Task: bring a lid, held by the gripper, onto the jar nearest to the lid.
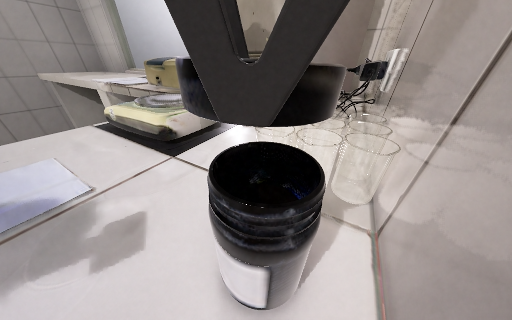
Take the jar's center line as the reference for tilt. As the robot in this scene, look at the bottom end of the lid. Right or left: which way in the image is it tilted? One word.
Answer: left
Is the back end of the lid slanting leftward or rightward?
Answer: It slants rightward.
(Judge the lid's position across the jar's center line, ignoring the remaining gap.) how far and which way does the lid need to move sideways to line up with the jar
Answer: 4.7 mm right
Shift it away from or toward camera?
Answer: Toward
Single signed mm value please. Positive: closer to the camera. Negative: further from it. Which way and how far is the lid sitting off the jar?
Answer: -7.7
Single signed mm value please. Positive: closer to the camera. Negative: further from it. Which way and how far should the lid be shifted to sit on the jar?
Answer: 7.7
